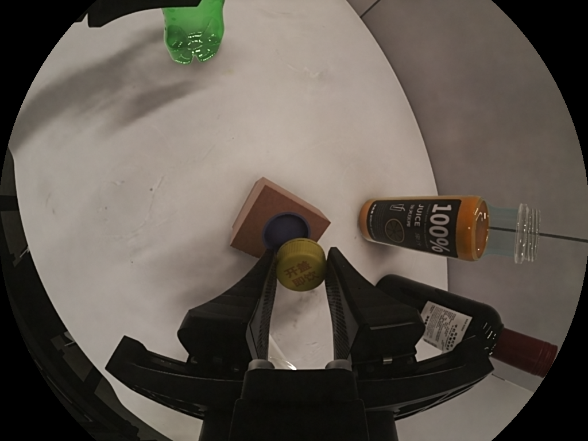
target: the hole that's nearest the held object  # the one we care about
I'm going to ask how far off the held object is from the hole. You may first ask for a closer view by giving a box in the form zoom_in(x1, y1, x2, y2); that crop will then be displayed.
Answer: zoom_in(230, 170, 340, 280)
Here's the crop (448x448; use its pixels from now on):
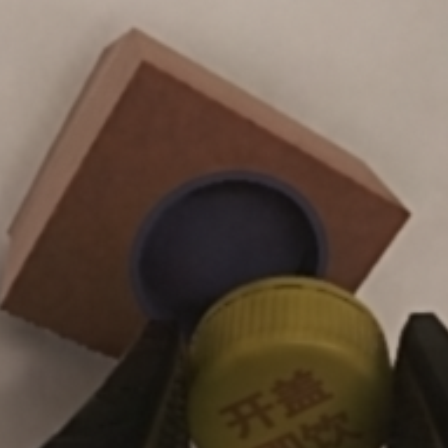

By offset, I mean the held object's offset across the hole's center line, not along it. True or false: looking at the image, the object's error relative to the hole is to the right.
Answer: True

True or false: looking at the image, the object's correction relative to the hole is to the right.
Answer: False

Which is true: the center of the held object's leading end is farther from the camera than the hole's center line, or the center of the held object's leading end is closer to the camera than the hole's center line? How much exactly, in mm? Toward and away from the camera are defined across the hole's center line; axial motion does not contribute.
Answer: Farther, 7.9 mm

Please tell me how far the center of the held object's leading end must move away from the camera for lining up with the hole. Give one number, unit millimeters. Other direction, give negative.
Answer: -7.9

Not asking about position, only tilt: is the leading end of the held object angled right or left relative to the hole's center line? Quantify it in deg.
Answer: Right, 12°

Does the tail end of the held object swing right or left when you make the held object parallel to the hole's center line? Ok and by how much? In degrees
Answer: Right, 12°

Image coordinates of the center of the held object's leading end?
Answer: (289, 361)

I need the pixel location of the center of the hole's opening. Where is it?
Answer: (230, 265)

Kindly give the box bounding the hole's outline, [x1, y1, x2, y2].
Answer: [139, 180, 318, 342]

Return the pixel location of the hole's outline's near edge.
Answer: (199, 186)

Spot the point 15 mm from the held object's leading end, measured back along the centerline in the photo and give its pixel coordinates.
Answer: (290, 422)

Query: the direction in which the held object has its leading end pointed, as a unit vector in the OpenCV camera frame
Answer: [0.02, -0.41, 0.91]

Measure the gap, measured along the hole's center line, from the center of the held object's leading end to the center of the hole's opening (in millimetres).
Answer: 21.8 mm

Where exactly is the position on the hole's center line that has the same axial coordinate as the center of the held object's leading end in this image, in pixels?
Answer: (254, 329)

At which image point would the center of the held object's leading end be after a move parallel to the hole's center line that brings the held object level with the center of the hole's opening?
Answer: (261, 294)
